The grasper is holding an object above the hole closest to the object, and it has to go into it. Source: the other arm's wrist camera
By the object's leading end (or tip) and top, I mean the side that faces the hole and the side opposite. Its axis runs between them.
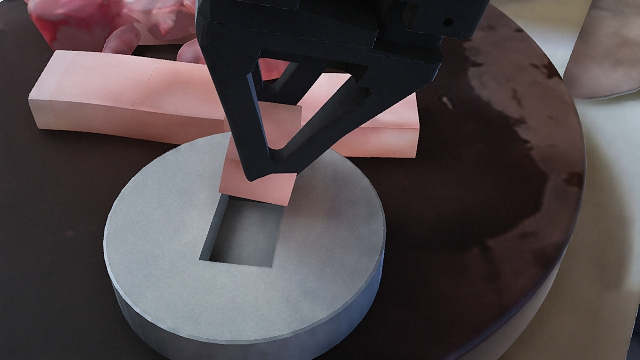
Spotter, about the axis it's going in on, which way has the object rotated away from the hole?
Counterclockwise
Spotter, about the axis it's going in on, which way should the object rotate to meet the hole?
Clockwise
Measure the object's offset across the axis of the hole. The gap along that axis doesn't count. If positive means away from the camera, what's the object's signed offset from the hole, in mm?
+20.2 mm
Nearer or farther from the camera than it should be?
farther
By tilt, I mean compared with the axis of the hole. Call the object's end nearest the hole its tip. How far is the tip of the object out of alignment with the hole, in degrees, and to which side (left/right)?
13 degrees, left
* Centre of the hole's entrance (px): (246, 221)
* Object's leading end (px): (258, 166)
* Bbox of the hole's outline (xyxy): [198, 179, 289, 268]
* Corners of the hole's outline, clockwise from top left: (224, 179), (289, 185), (271, 268), (198, 260)
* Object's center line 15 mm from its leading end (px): (265, 136)
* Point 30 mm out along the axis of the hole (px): (240, 161)
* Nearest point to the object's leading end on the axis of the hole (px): (245, 206)
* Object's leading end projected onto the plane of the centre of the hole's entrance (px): (259, 180)
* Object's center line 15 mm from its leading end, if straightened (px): (256, 136)
